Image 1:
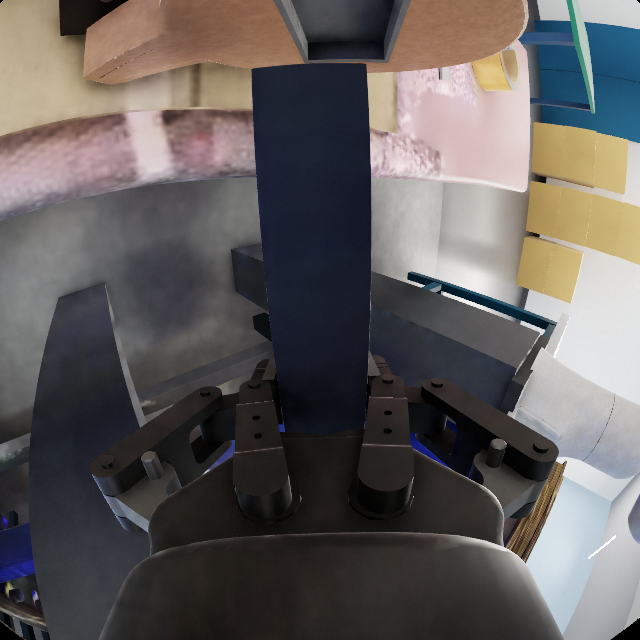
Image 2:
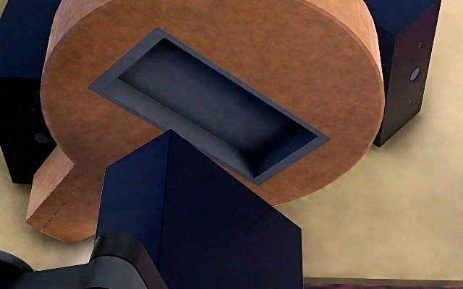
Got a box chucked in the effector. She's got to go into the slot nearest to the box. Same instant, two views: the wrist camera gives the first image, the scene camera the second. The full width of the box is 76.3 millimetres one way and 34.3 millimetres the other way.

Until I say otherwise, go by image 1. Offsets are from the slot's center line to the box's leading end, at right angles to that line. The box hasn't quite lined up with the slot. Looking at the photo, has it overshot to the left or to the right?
It has overshot to the left.
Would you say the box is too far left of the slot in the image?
Yes
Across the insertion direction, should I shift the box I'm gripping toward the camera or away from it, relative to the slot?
I should shift it toward the camera.
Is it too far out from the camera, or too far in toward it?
Too far out from the camera, 12 mm.
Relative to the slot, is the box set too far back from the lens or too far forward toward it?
Too far back from the lens, 12 mm.
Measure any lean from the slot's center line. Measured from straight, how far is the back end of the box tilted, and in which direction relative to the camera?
2°, toward the camera
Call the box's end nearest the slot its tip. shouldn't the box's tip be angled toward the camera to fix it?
yes
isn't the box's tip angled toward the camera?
no
